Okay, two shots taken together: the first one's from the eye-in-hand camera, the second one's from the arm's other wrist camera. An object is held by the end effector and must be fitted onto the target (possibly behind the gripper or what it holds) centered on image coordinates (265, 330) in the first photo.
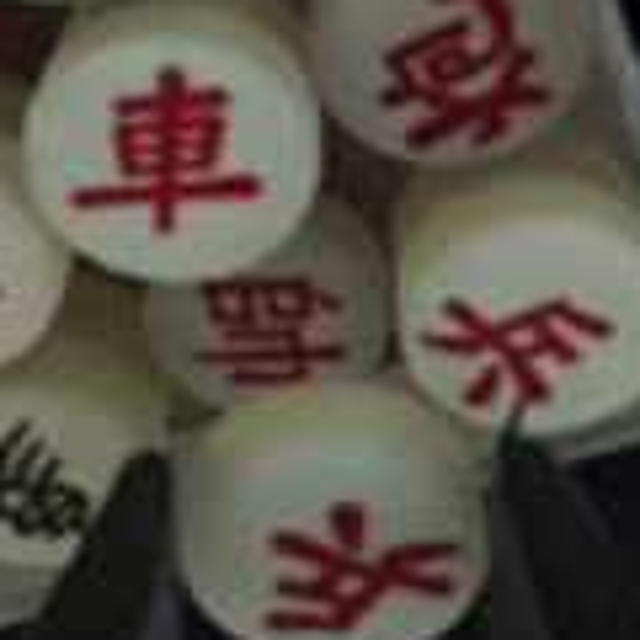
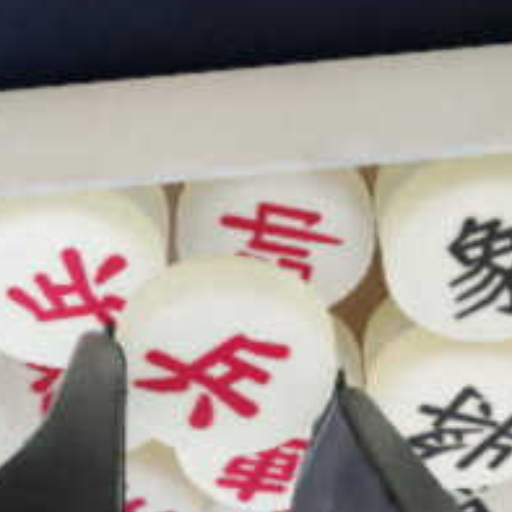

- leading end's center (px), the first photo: (333, 478)
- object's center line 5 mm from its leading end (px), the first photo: (333, 526)
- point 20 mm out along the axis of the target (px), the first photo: (253, 490)
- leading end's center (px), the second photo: (224, 331)
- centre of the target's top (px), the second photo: (275, 251)
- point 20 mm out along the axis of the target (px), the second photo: (279, 355)
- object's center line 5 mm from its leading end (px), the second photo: (224, 360)
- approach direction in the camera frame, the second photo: [0.00, -0.58, 0.81]
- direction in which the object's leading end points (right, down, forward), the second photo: [-0.01, -0.58, 0.81]
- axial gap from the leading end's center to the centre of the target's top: 18.4 mm
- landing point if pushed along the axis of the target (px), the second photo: (225, 237)
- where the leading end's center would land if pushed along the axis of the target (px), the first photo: (333, 333)
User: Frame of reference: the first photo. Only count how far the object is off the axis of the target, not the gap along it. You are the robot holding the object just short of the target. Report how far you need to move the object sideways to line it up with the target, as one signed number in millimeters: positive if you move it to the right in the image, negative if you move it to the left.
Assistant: -7.1 mm
